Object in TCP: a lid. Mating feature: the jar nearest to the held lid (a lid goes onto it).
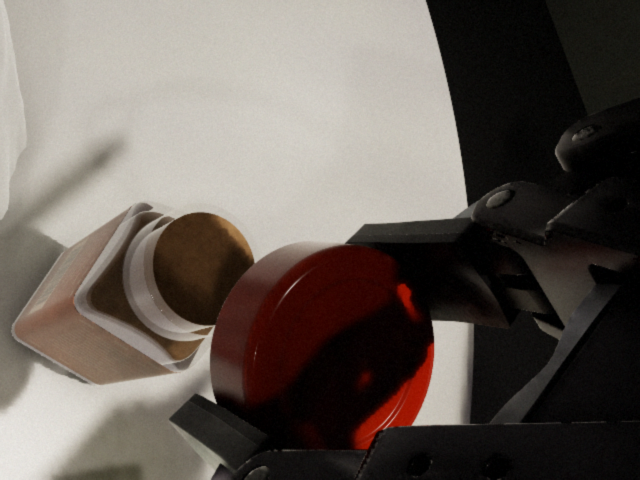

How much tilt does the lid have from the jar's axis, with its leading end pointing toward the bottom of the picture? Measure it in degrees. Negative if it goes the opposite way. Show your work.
Leading end at (307, 348)
10 mm back along its center line: (335, 357)
If it were straight, that would be at (338, 343)
The difference has a component of 12.5 px toward the bottom of the picture
At about 5.23 px/mm, that's 12.5 / 5.23 = 2.4 mm
Its rear end leans asin(2.4 / 10) = 14° that way, so its leading end points toward the top of the picture
Final answer: -14
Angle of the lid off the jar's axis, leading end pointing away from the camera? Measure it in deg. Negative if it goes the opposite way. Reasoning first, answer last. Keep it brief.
Leading end at (307, 348)
10 mm back along its center line: (335, 357)
If it were straight, that would be at (338, 343)
The difference has a component of 5.3 px nearer to the camera
At about 4.05 px/mm, that's 5.3 / 4.05 = 1.3 mm
Its rear end leans asin(1.3 / 10) = 7° that way, so its leading end points further from the camera
Final answer: 7
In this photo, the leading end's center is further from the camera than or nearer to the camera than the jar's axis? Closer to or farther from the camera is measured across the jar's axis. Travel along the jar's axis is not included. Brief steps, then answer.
Leading end at (307, 348), jar at (207, 267)
Gap along the axis ≈ 55.6 mm
Pushed straight on, it lands at (184, 369)
Its miss has a component of 48.7 px nearer to the camera
Scale that way ≈ 3.26 px/mm
Offset = 48.7 / 3.26 = 14.9 mm
Final answer: nearer
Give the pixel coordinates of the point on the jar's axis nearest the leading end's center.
(328, 220)
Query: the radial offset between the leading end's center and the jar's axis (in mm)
29.2 mm
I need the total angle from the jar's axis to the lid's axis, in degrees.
16°
